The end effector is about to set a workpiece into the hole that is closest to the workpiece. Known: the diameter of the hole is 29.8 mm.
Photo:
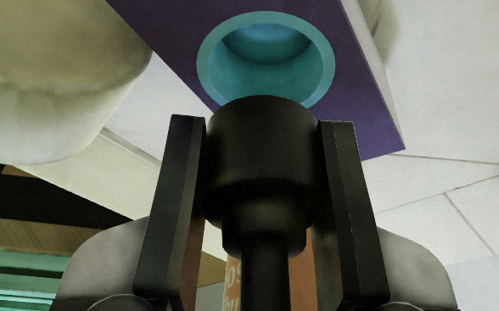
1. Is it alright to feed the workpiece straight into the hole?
No. Shift the workpiece 4 mm nearer to the camera. Then slide it straight in.

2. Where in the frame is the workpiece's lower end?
(262, 133)

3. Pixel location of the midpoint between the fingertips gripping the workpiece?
(262, 143)

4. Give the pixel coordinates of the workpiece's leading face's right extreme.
(318, 135)

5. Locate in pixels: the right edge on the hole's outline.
(322, 74)

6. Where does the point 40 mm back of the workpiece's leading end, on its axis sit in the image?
(259, 309)

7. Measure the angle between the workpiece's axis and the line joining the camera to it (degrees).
49.4°

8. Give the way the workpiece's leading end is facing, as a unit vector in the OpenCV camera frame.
[0.01, -0.77, 0.63]

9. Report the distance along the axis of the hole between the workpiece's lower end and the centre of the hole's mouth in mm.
17 mm
